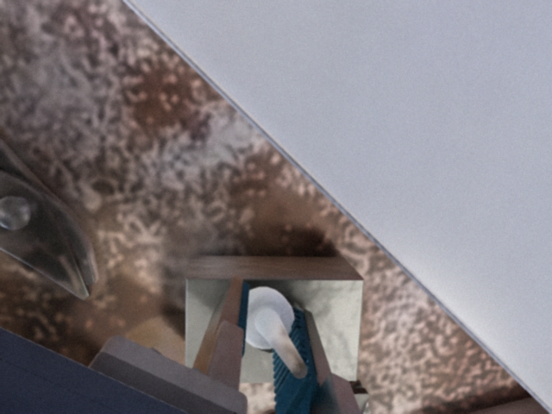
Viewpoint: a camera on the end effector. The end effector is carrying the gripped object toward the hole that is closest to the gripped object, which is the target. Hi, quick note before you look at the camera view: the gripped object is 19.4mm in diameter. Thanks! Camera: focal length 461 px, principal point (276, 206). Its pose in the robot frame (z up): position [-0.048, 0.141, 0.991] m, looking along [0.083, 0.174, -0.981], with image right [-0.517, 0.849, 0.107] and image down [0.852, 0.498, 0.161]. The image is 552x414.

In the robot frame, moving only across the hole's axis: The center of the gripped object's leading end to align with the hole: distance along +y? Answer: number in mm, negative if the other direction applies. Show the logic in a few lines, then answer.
Move right ≈ 3.7 mm, along [-0.69, 0.73, 0.00]
Move farther from the camera ≈ 6.4 mm, along [0.73, 0.69, 0.00]
y: 3.7 × 0.73 + 6.4 × 0.69 = 7.1 mm
So: 7.1
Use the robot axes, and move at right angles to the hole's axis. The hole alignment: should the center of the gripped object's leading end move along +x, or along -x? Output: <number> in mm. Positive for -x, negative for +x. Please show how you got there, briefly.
Move right ≈ 3.7 mm, along [-0.69, 0.73, 0.00]
Move farther from the camera ≈ 6.4 mm, along [0.73, 0.69, 0.00]
x: 3.7 × -0.69 + 6.4 × 0.73 = 2.1 mm
So: -2.1
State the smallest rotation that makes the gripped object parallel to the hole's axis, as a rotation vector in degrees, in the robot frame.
[-5, 12, 0]
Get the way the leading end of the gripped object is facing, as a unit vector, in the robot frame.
[0.21, 0.08, -0.98]
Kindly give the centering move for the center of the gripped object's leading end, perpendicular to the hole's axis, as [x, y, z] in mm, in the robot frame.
[2.1, 7.1, 0.0]
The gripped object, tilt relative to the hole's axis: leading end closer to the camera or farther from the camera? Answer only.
Farther
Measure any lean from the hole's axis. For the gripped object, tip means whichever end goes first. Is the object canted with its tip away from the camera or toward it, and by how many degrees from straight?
Tip away from the camera, 12°
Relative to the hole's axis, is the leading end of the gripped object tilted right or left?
Left
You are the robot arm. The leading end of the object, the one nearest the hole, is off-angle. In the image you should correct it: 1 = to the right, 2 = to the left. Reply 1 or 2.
1
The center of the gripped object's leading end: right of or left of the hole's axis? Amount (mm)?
Left, 3.7 mm
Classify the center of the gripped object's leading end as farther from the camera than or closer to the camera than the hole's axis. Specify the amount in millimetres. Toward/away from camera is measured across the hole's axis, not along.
Closer, 6.4 mm
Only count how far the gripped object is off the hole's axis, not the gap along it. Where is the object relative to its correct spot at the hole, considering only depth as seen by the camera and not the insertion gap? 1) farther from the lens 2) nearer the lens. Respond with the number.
2
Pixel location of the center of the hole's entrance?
(275, 324)
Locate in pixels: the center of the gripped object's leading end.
(262, 313)
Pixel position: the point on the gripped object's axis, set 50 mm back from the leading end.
(284, 347)
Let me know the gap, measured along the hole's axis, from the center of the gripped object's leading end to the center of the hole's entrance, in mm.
2.3 mm
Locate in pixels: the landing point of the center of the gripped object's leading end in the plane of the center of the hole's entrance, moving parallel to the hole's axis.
(261, 311)
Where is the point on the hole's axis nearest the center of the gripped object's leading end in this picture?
(275, 327)
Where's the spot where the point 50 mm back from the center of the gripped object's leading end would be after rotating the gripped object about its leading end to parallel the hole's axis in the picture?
(277, 389)
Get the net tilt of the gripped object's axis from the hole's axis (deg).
13°
